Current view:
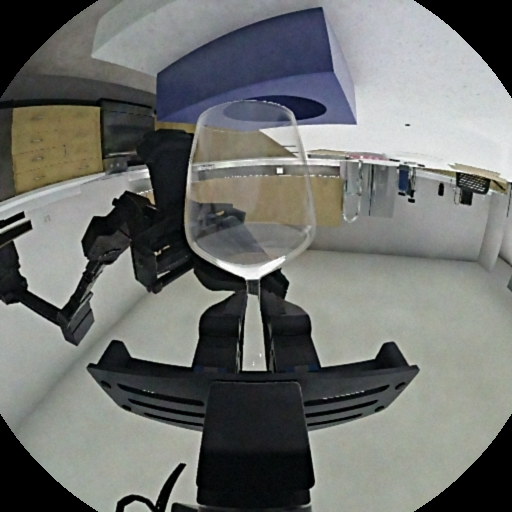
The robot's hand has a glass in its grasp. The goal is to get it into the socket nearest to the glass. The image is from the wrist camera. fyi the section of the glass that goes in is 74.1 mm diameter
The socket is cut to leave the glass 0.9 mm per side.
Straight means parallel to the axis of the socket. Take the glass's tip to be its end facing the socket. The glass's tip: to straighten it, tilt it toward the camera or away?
Toward, by 6°.
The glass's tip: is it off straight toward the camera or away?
Away, by 6°.
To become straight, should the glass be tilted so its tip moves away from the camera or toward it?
It should be tilted so its tip moves toward the camera.
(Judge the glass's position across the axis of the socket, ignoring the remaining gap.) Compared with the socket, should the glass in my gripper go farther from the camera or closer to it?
It should go farther from the camera.
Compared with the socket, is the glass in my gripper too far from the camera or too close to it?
It's too close to the camera.
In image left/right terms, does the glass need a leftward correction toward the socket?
No
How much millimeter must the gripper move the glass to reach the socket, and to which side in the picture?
20.3 mm to the right
